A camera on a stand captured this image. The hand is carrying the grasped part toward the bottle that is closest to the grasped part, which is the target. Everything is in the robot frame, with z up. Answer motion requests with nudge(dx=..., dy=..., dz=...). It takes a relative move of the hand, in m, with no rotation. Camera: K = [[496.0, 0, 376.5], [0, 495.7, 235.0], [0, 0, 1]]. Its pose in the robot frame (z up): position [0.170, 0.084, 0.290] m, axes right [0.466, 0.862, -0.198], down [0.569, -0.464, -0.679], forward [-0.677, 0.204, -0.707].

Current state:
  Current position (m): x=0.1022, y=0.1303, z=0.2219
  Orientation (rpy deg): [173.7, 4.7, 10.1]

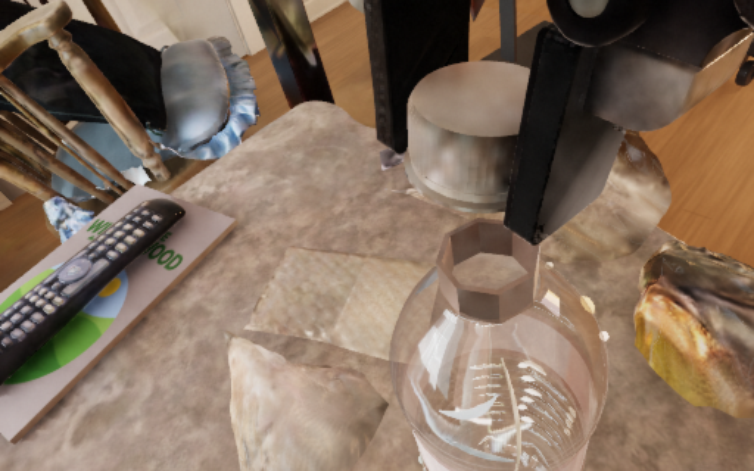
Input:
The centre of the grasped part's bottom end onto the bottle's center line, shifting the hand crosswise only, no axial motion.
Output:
nudge(dx=0.0026, dy=-0.0011, dz=0.0000)
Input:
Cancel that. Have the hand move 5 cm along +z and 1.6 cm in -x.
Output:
nudge(dx=-0.0160, dy=0.0000, dz=0.0500)
